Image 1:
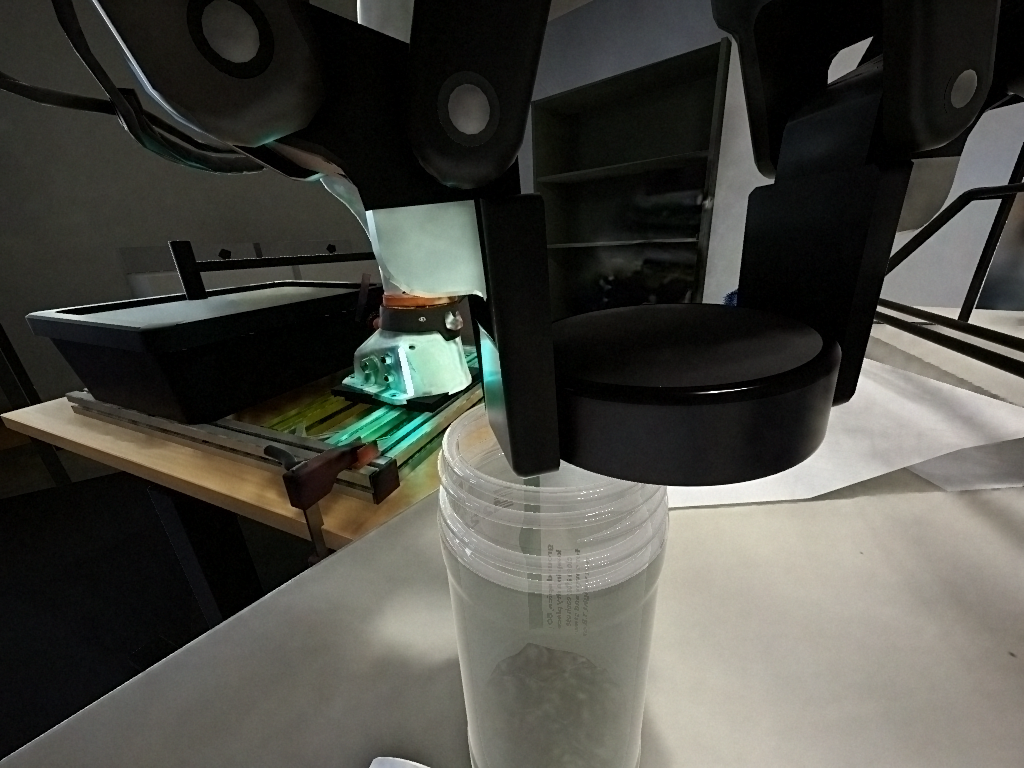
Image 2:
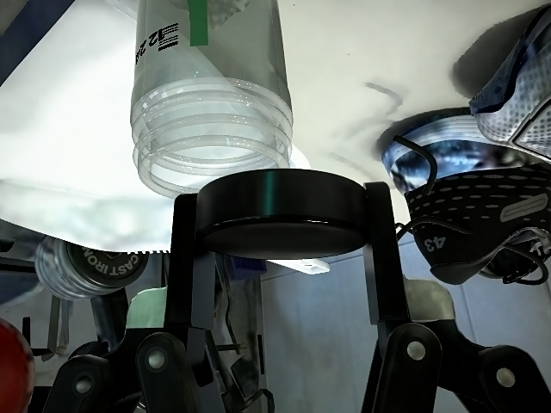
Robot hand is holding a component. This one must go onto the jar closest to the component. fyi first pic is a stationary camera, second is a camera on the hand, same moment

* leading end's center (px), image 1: (654, 401)
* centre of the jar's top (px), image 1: (549, 429)
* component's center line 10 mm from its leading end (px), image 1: (655, 350)
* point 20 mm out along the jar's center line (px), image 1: (548, 331)
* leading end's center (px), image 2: (282, 201)
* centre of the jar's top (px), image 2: (215, 178)
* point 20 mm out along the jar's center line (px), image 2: (218, 245)
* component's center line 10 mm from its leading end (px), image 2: (282, 234)
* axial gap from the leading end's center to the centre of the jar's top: 6.6 mm
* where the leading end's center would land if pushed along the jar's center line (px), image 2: (280, 181)
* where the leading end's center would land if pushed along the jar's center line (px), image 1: (651, 433)

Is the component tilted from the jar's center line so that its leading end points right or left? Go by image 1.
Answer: right

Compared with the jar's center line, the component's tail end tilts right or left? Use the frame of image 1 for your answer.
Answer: left

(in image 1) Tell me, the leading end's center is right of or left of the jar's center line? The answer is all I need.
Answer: right

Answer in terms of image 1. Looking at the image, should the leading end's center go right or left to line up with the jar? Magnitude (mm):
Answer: left, 19.6 mm

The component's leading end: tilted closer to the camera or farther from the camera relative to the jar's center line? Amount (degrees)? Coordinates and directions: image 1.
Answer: farther, 3 deg

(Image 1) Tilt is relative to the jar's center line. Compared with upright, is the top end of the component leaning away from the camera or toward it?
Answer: toward
